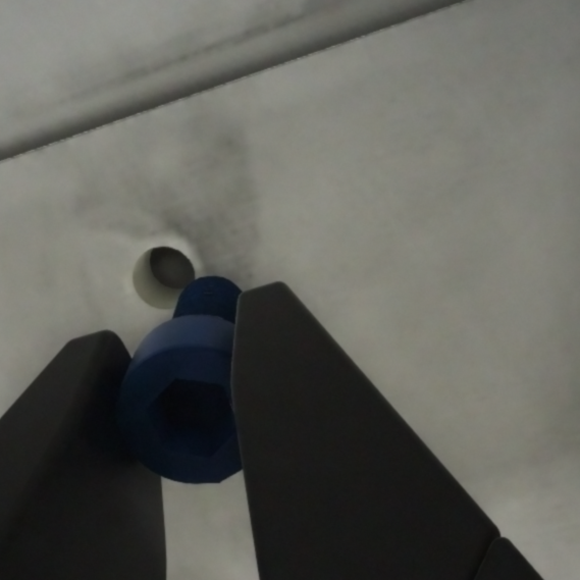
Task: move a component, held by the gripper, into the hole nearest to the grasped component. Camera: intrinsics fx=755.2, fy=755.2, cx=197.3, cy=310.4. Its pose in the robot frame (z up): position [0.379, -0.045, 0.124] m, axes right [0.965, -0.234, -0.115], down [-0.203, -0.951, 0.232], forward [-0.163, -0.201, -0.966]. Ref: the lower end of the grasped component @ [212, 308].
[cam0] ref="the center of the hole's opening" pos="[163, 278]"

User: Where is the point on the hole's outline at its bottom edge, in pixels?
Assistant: [164, 308]
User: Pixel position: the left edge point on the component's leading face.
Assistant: [177, 307]
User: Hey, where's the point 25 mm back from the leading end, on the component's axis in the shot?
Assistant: [195, 402]
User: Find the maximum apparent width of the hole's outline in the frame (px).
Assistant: 63 px
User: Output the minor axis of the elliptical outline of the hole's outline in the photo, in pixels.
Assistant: 60 px
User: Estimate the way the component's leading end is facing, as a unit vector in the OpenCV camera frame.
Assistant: [0.08, -0.32, 0.94]
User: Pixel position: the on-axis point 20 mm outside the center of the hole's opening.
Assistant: [136, 310]
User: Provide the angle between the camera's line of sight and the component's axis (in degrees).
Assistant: 18.9°
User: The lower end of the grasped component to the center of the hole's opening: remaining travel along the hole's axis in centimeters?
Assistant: Can't tell exactly from nearly end-on: about 1.20 to 2.40 cm. A side view would settle it.
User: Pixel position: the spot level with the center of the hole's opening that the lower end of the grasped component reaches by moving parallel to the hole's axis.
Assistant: [225, 276]
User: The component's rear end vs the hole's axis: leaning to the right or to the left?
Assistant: Right
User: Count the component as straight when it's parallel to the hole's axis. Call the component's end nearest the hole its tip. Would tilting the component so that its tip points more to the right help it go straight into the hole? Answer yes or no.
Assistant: yes
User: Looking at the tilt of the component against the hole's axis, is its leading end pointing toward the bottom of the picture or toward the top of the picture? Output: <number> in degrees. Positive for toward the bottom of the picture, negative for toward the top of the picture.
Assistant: -5.4
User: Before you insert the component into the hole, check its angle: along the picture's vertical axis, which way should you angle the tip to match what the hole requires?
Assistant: Down
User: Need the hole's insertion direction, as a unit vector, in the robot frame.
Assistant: [0.00, 0.00, -1.00]
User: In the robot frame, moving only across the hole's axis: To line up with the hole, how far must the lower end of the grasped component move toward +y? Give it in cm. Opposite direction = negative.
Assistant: +0.16
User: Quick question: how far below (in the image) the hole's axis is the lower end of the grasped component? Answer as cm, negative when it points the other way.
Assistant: -0.05
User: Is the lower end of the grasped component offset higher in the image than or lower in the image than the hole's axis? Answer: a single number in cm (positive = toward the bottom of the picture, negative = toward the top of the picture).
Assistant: -0.05
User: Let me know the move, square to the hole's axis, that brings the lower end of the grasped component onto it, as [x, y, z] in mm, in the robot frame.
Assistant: [-8.7, 1.6, 0.0]
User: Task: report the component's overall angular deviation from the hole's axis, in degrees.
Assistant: 5.8°
